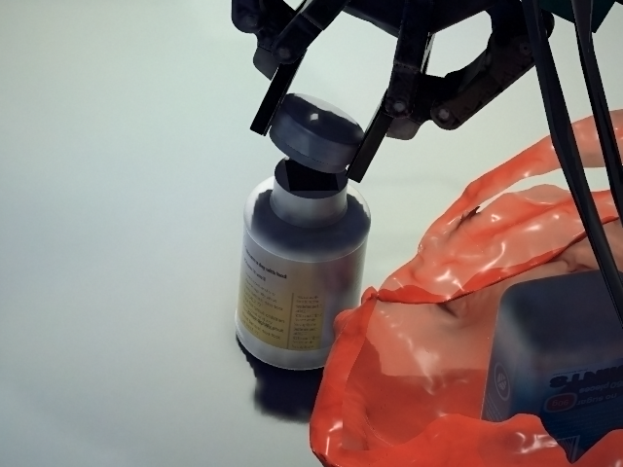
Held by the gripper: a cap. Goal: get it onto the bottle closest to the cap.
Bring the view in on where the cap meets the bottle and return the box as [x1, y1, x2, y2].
[210, 100, 380, 270]
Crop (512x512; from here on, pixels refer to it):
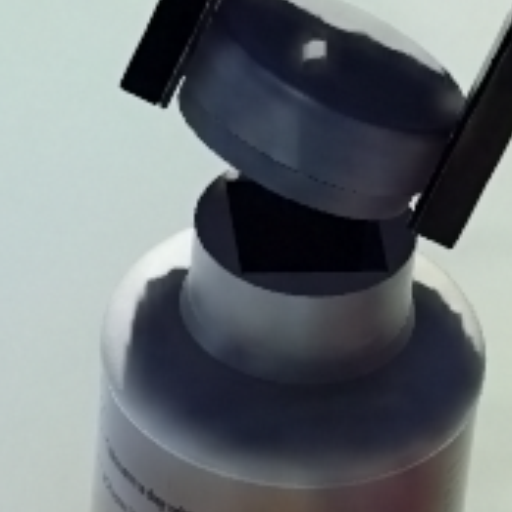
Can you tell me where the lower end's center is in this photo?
[294, 146]
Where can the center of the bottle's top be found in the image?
[306, 224]
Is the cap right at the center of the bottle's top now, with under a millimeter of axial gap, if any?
no
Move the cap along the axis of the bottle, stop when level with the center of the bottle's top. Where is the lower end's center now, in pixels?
[286, 226]
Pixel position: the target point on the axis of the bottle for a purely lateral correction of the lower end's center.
[314, 144]
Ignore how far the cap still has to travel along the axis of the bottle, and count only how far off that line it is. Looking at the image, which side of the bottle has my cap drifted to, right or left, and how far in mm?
Left, 2.7 mm
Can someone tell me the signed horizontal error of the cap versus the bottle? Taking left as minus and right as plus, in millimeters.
-2.7 mm
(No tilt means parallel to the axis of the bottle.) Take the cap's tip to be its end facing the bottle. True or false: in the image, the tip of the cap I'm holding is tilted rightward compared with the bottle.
False
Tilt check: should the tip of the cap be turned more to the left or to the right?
right
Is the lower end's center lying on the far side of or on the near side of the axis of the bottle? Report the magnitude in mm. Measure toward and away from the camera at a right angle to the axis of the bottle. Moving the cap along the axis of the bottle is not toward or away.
near side, 0.9 mm
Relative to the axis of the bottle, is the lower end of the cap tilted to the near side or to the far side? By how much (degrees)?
near side, 15.0 degrees
